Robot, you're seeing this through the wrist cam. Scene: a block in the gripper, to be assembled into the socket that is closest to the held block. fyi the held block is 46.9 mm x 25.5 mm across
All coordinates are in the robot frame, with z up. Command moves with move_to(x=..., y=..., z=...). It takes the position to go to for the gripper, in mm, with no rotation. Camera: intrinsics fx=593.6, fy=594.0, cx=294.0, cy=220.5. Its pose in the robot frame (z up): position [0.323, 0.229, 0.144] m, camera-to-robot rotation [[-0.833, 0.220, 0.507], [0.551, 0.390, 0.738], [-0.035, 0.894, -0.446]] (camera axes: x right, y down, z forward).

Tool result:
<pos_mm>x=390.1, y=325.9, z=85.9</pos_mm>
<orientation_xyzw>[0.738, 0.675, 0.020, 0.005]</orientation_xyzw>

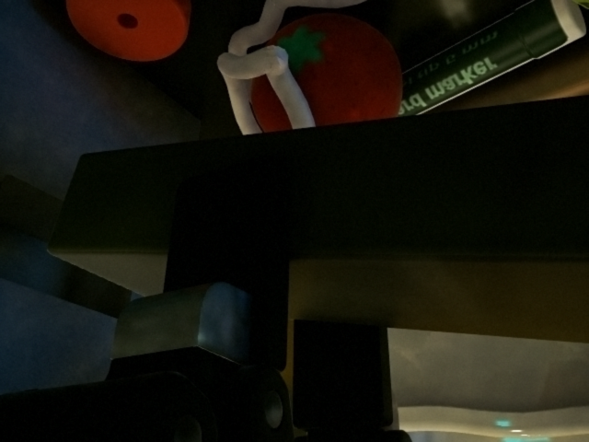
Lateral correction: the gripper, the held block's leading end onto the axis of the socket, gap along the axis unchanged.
move_to(x=390.1, y=329.8, z=81.6)
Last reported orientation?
[0.738, 0.675, 0.020, 0.005]
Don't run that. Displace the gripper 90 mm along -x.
move_to(x=300.1, y=325.9, z=85.9)
